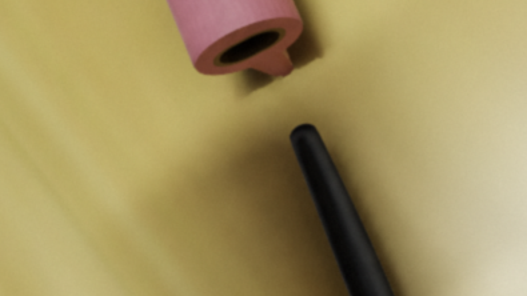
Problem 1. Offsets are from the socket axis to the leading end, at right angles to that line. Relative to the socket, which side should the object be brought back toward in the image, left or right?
Left
